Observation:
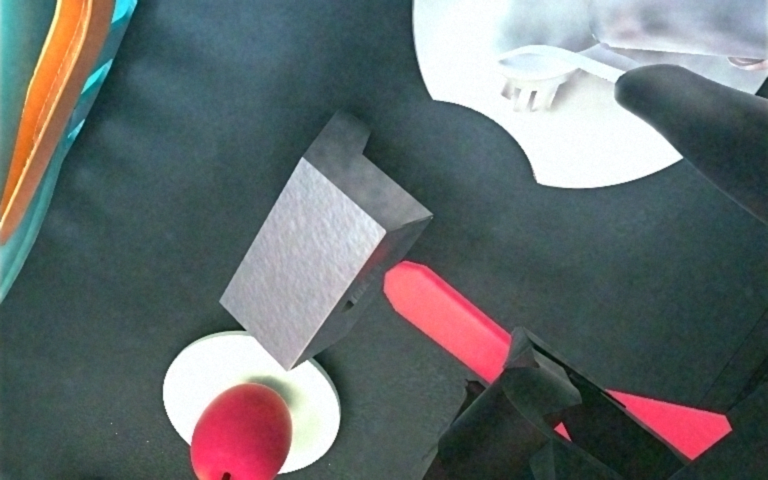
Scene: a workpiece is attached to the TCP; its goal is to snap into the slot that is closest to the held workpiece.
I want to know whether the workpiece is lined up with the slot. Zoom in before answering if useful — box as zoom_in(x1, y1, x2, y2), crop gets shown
zoom_in(310, 160, 560, 410)
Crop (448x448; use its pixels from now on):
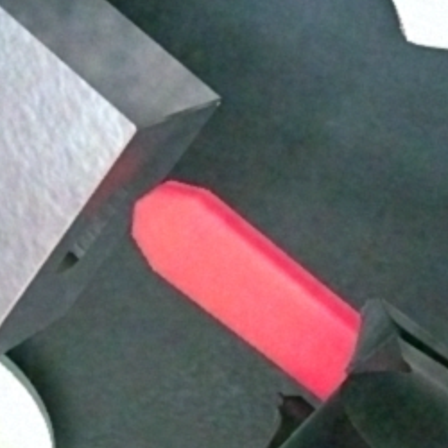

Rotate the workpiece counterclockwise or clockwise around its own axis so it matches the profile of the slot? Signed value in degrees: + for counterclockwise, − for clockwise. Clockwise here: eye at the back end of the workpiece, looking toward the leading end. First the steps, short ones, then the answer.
Across its leading end, its midline runs from (132, 216) to (157, 178)
Matched to the slot, that would run from (132, 216) to (157, 178)
So it's rolled about 0°
So: 0

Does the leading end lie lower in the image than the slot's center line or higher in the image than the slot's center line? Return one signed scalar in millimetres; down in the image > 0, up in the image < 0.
-10.7

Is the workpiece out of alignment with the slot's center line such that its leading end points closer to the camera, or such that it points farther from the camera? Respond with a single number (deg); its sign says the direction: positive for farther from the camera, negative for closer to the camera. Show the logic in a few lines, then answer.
If it were straight, the workpiece would be seen about 78° from end-on
It's seen about 75° from end-on
Its back end leans 78 - 75 = 3° closer to the camera, so its leading end points farther from the camera
So: 3

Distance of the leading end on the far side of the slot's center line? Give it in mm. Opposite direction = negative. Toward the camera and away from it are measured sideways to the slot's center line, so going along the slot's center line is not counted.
-3.3

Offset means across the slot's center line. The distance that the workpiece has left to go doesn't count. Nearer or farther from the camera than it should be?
nearer

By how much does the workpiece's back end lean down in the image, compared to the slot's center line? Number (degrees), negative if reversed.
-1

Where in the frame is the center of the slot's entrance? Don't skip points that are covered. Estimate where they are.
(93, 229)

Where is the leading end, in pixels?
(145, 197)

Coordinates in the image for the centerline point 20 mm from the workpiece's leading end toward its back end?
(227, 268)

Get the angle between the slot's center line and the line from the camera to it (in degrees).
77

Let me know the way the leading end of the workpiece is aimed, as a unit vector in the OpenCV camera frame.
[-0.73, -0.62, 0.30]

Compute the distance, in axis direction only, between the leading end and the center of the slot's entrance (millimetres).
3.9

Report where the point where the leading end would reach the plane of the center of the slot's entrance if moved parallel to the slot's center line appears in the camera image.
(129, 184)

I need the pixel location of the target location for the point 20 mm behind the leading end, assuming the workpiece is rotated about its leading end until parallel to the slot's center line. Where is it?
(226, 271)

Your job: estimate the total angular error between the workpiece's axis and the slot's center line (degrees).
3
